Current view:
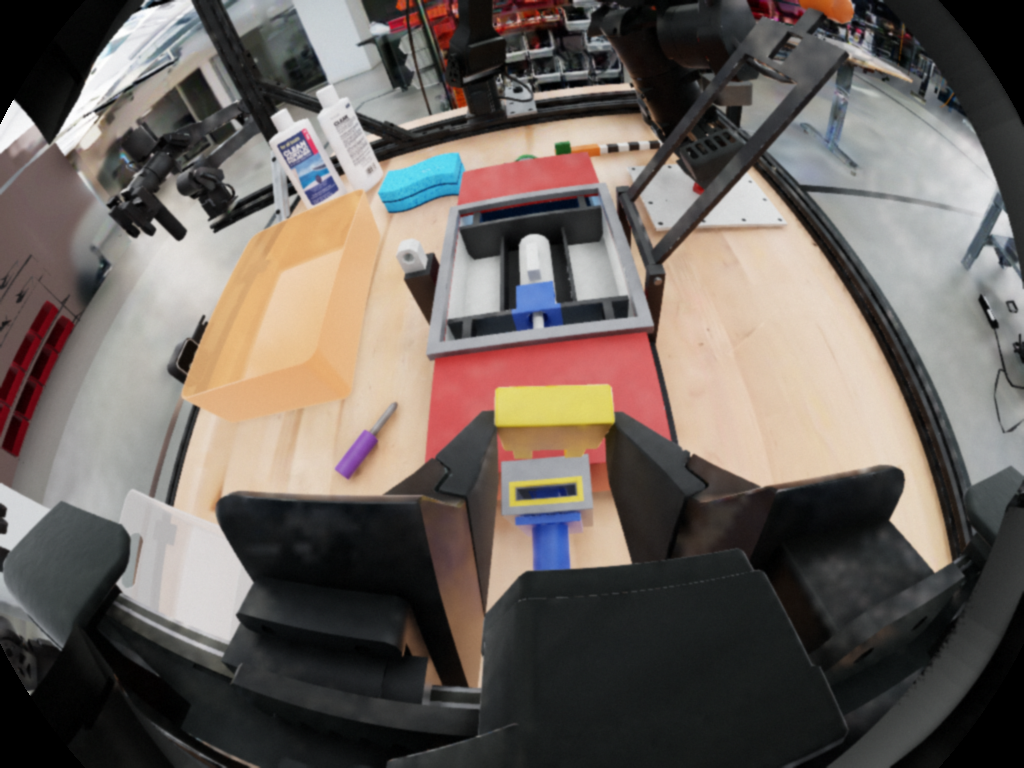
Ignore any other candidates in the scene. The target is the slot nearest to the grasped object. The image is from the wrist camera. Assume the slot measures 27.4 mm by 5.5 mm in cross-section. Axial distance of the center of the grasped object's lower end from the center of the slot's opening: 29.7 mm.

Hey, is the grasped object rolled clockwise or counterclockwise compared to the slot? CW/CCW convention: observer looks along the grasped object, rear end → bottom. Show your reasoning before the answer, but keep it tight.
Across its bottom, its midline runs from [517, 455] to [578, 454]
Matched to the slot, that would run from [517, 456] to [578, 453]
So it's rolled about 2° clockwise
So: Clockwise

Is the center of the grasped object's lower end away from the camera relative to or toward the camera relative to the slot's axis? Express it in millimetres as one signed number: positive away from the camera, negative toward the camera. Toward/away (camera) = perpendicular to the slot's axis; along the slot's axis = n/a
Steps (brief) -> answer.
Bottom at [548, 455], slot at [545, 491]
Gap along the axis ≈ 29.7 mm
Pushed straight in, it lands at [555, 477]
Its miss has a component of 9.6 px away from the camera
Scale that way ≈ 2.05 px/mm
Offset = 9.6 / 2.05 = 4.7 mm
So: 4.7

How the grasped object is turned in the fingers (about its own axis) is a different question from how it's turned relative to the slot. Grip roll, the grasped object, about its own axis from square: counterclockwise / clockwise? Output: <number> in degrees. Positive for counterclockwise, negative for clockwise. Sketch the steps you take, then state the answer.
Across its bottom, its midline runs from [517, 455] to [578, 454]
Square in the fingers, that would run from [517, 456] to [578, 453]
So it's rolled about 1° clockwise
So: -1

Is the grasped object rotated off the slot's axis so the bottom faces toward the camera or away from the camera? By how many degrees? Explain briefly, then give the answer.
Bottom at [548, 455]
50 mm back along its center line: [553, 417]
If it were straight, that would be at [527, 393]
The difference has a component of 30.5 px toward the camera
At about 3.14 px/mm, that's 30.5 / 3.14 = 9.7 mm
Its rear end leans asin(9.7 / 50) = 11° that way, so its bottom points away from the camera
So: Away, 11°

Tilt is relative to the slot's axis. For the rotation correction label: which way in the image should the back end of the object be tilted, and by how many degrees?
Left, 5°

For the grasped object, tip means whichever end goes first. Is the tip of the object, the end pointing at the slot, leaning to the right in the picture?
No

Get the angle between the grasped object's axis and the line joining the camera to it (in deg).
12°

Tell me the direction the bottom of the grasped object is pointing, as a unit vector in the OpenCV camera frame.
[0.06, 0.38, 0.92]

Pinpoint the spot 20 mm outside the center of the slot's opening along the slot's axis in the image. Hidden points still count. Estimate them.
[540, 478]

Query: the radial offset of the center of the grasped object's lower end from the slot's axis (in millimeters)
8.0 mm
